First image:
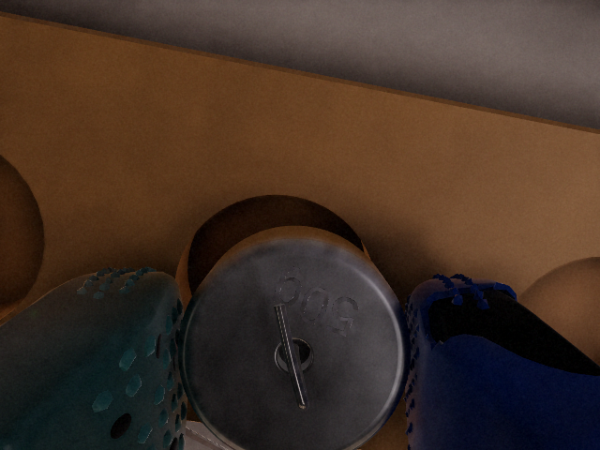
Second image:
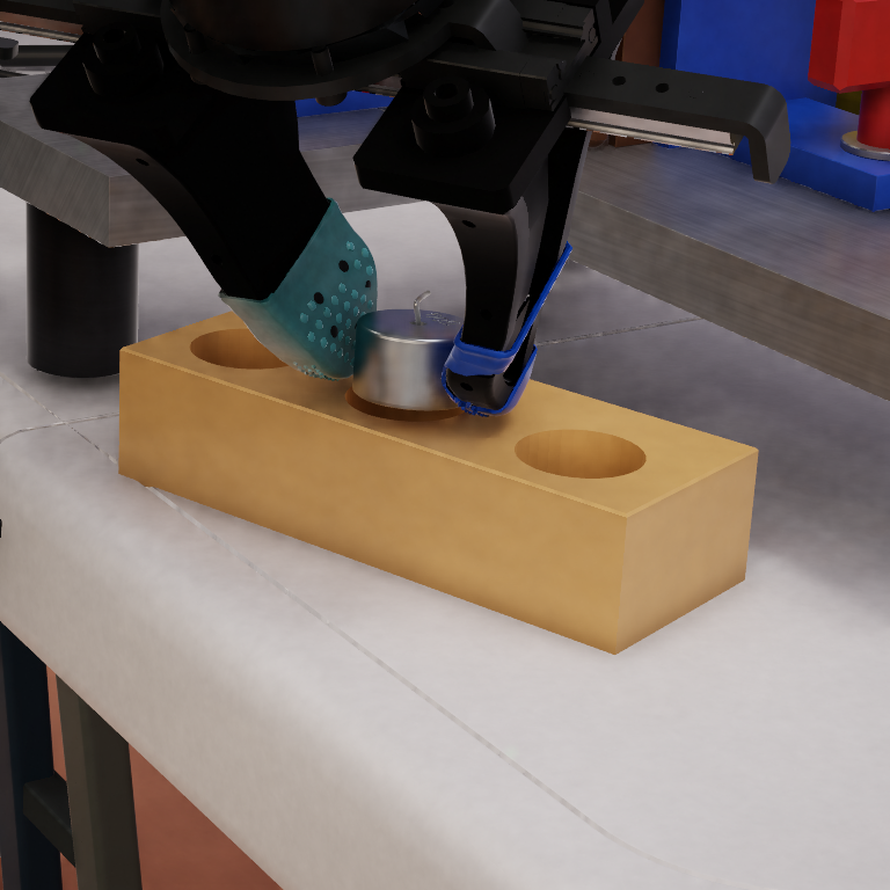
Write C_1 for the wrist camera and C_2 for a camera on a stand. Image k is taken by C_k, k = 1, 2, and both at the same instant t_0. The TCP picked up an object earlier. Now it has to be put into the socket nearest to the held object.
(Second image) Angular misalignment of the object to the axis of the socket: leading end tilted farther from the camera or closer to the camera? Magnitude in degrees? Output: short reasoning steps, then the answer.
If it were straight, the object would be seen about 70° from end-on
It's seen about 74° from end-on
Its rear end leans 74 - 70 = 4° farther from the camera, so its leading end points closer to the camera
So: Closer, 4 degrees

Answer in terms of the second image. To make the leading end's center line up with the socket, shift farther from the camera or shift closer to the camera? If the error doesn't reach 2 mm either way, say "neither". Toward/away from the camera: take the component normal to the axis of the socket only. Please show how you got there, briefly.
The second image: leading end at x=412, y=394, socket at x=408, y=398
The first image: leading end at x=294, y=322, socket at x=275, y=294
Let g be the gap along the axis, d the offset away from the second image's camera, and s the offset to the right in the second image
s ≈ 0.9 mm
In the second image it looks 0.9 mm out along the axis: 0.94 g + 0.35 d = 0.9
In the first image it looks 3.3 mm out along the axis: 0.28 g - 0.84 d - 0.47 s = 3.3
Solving: g = 2.3 mm, d = -3.7 mm
So: Farther

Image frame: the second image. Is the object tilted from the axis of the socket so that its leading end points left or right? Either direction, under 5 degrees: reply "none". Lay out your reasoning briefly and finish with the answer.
Leading end at x=412, y=394
20 mm back along its center line: x=420, y=298
If it were straight, that would be at x=417, y=300
The difference has a component of 2.4 px right
At about 5.03 px/mm, that's 2.4 / 5.03 = 0.5 mm
Its rear end leans asin(0.5 / 20) = 1° that way, so its leading end points left
So: none

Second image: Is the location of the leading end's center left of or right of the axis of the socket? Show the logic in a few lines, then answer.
Leading end at x=412, y=394, socket at x=408, y=398
Gap along the axis ≈ 2.3 mm
Pushed straight in, it lands at x=412, y=405
Its miss has a component of 4.3 px right
Scale that way ≈ 4.95 px/mm
Offset = 4.3 / 4.95 = 0.9 mm
So: Right

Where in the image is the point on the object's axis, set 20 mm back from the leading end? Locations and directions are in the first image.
x=294, y=371

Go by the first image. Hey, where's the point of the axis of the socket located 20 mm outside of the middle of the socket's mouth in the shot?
x=272, y=351

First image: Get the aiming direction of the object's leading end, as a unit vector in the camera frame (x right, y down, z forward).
[0.00, -0.10, 1.00]

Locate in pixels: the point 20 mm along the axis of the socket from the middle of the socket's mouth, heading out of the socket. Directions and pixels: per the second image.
x=413, y=305

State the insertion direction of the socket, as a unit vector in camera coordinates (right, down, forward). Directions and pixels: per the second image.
[-0.05, 0.93, 0.36]

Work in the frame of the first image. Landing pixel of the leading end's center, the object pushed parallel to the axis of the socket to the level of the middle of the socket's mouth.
x=294, y=317

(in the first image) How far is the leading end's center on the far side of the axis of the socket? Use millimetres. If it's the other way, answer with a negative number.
2.9

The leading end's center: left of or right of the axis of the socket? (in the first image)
Right
